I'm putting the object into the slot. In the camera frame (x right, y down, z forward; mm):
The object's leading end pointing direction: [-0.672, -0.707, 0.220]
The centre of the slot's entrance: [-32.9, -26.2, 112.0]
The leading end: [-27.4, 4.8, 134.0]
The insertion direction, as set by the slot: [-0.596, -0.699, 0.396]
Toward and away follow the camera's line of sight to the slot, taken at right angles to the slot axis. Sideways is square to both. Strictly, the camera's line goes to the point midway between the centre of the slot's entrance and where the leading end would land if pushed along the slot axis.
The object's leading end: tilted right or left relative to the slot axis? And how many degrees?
5° left
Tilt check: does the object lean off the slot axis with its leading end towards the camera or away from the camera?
Towards
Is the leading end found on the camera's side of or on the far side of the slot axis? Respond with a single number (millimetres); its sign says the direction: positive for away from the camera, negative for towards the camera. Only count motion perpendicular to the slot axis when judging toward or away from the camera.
33.1
